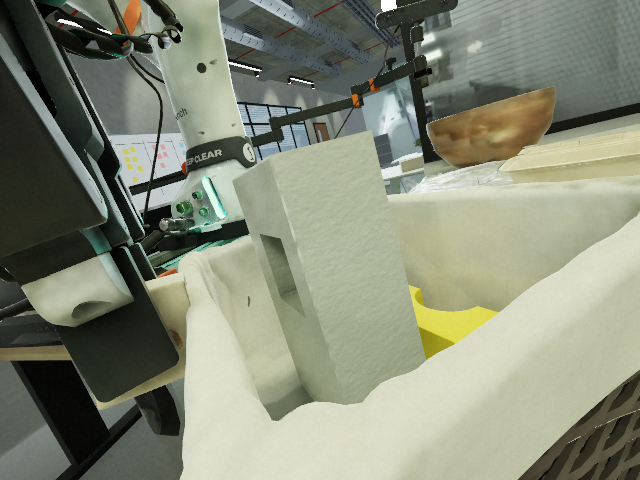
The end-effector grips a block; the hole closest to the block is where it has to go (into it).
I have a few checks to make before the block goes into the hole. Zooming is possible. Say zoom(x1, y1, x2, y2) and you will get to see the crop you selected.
zoom(100, 200, 370, 470)
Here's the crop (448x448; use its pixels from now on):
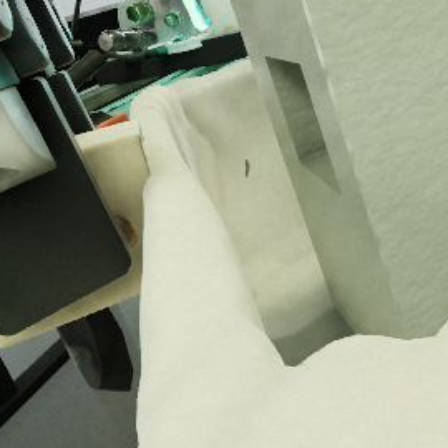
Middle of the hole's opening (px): [300, 120]
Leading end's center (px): [156, 190]
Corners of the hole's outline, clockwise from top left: [264, 55], [299, 63], [342, 197], [300, 163]
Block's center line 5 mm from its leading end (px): [132, 198]
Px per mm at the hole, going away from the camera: 0.9
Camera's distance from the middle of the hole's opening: 12.7 cm
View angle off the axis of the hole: 77 degrees
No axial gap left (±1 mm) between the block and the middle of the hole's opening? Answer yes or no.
No
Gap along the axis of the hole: 35.1 mm
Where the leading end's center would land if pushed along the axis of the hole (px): [304, 128]
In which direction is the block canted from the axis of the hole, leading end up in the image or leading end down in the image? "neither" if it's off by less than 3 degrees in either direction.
Down
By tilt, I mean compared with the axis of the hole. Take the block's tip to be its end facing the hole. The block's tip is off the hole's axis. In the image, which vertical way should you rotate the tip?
Up
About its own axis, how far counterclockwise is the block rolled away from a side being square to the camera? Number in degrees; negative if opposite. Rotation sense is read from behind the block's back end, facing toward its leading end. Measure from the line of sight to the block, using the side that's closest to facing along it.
-13
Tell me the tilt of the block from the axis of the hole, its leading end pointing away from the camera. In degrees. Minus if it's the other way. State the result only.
+2
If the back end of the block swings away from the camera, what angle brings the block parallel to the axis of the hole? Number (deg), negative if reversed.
+2
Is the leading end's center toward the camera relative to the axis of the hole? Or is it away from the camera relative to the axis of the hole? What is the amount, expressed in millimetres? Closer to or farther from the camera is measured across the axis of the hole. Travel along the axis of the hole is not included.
Toward, 1.3 mm
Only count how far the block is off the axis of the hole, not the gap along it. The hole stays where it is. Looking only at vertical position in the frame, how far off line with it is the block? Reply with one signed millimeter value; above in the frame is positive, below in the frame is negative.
-2.3 mm
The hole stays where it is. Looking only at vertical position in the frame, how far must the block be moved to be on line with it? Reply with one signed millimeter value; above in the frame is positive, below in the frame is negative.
+2.3 mm
